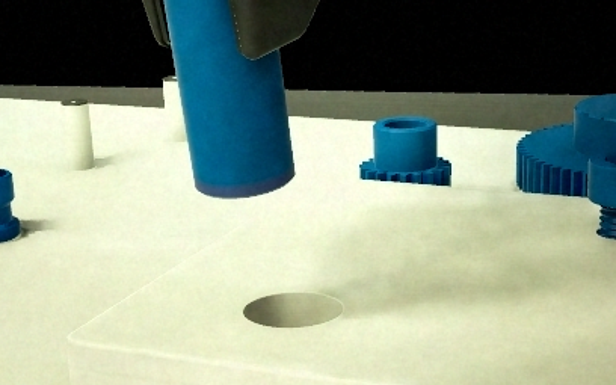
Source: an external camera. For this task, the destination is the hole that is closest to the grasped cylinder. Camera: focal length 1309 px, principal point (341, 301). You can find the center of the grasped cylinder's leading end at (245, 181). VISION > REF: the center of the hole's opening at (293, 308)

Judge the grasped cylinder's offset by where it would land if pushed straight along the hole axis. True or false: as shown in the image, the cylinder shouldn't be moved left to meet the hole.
True
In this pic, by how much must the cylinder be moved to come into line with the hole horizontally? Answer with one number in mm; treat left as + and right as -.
-6.8 mm
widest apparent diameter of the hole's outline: 99 px
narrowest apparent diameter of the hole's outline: 35 px
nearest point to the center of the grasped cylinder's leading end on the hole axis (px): (287, 169)
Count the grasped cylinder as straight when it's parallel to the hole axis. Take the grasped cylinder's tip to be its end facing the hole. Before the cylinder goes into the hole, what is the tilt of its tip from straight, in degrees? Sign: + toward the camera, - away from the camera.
-4.3°
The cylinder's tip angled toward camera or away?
away
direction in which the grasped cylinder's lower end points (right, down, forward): [0.11, 0.90, 0.42]
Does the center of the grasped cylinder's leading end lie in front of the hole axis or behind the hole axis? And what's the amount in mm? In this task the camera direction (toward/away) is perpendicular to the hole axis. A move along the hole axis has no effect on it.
6.6 mm in front
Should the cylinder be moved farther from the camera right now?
Yes
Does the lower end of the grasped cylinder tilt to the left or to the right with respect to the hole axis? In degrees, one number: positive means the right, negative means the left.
4.9
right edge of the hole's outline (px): (343, 306)
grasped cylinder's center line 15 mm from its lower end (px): (231, 89)
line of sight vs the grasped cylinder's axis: 70.8 deg
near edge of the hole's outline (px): (295, 327)
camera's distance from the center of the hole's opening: 22.1 cm
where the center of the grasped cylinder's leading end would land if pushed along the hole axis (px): (253, 324)
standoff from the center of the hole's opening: 24.3 mm
